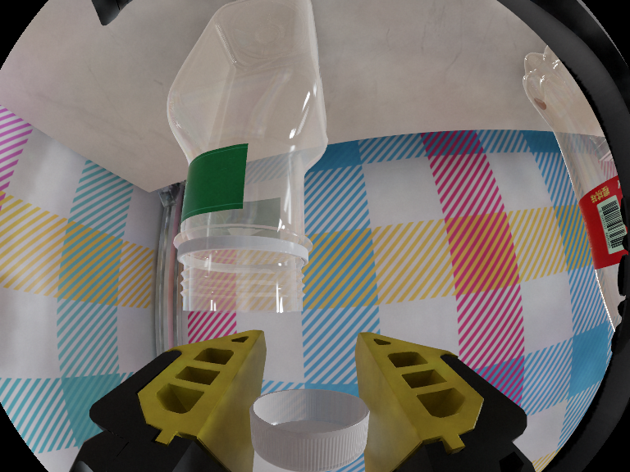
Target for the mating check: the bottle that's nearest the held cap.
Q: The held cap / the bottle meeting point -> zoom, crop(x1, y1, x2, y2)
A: crop(70, 112, 430, 472)
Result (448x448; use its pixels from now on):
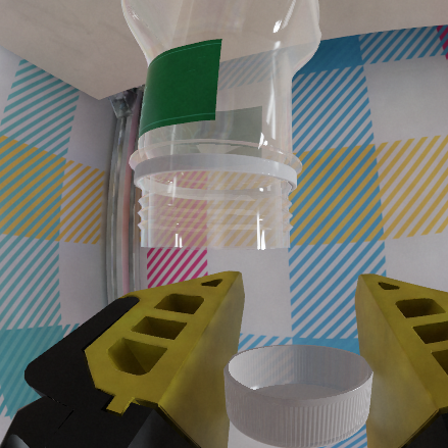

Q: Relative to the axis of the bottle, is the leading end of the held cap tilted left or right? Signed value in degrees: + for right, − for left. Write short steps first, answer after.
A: Leading end at (298, 366)
10 mm back along its center line: (297, 396)
If it were straight, that would be at (300, 396)
The difference has a component of 2.4 px left
At about 3.58 px/mm, that's 2.4 / 3.58 = 0.7 mm
Its tail end leans asin(0.7 / 10) = 4° that way, so its leading end points right
=> 4

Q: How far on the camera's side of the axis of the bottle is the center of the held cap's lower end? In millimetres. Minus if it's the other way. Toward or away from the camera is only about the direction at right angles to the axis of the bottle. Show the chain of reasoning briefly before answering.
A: Leading end at (298, 366), bottle at (215, 248)
Gap along the axis ≈ 34.4 mm
Pushed straight on, it lands at (291, 246)
Its miss has a component of 0.5 px away from the camera
Scale that way ≈ 0.06 px/mm
Offset = 0.5 / 0.06 = 8.3 mm
=> -8.3
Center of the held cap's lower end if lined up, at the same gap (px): (224, 381)
